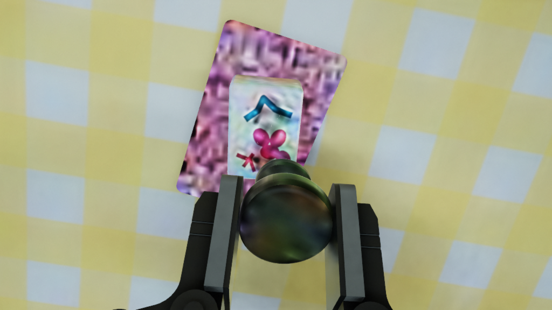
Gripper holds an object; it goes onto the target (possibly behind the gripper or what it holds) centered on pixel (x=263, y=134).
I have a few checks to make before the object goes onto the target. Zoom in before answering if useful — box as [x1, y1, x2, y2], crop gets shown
[150, 40, 380, 270]
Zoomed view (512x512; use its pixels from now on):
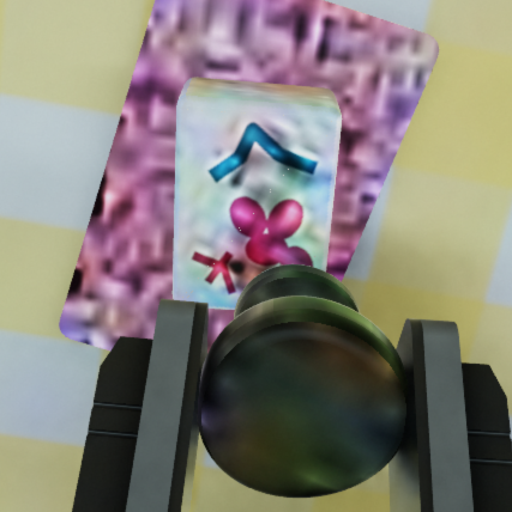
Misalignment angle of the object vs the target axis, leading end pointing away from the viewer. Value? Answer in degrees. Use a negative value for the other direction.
-3
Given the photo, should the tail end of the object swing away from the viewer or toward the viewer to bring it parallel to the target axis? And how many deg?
3° toward
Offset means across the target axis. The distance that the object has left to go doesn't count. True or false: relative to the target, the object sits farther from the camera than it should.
True
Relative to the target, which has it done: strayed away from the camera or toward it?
away
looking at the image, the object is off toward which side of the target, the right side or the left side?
the right side
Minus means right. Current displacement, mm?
-7.2 mm
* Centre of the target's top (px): [253, 211]
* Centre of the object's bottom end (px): [297, 320]
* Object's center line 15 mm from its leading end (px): [298, 365]
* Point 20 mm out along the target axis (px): [252, 247]
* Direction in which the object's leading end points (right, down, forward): [0.00, -0.40, 0.92]
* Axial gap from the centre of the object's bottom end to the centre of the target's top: 31.5 mm
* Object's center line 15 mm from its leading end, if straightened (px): [300, 361]
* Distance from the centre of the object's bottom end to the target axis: 11.3 mm
